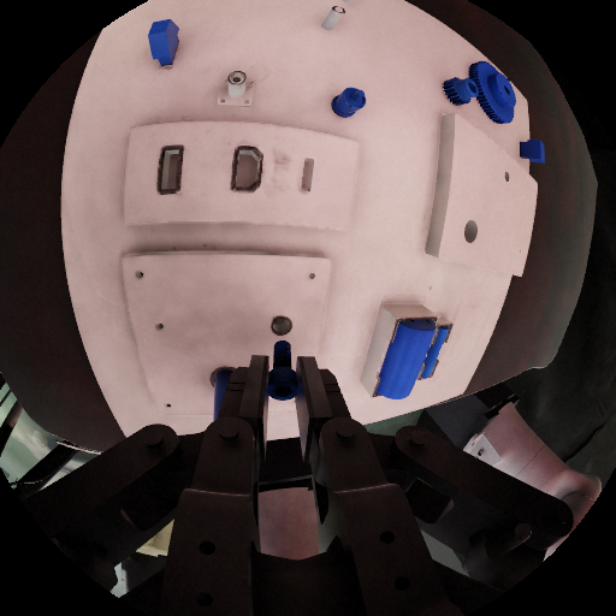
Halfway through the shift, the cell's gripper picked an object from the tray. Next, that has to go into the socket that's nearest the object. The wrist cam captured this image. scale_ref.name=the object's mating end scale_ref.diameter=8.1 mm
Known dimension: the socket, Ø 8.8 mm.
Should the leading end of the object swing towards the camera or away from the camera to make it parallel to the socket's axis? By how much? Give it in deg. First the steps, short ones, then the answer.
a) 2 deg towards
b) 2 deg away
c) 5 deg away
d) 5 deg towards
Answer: If it were straight, the object would be seen about 35° from end-on
It's seen about 40° from end-on
Its back end leans 40 - 35 = 5° away from the camera, so its leading end points towards the camera
So: c

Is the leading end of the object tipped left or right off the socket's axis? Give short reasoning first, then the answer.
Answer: Leading end at (282, 346)
20 mm back along its center line: (282, 376)
If it were straight, that would be at (291, 372)
The difference has a component of 9.7 px left
At about 2.4 px/mm, that's 9.7 / 2.4 = 4.0 mm
Its back end leans asin(4.0 / 20) = 12° that way, so its leading end points right
So: right

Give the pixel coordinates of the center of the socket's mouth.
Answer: (281, 325)

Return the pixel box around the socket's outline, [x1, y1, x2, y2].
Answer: [273, 318, 288, 332]

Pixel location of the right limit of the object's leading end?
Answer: (290, 344)

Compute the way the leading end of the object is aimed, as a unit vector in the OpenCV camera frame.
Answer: [-0.09, -0.51, 0.85]

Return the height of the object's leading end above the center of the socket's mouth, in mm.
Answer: 20.3 mm

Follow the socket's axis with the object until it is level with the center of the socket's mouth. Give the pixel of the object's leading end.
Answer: (275, 326)
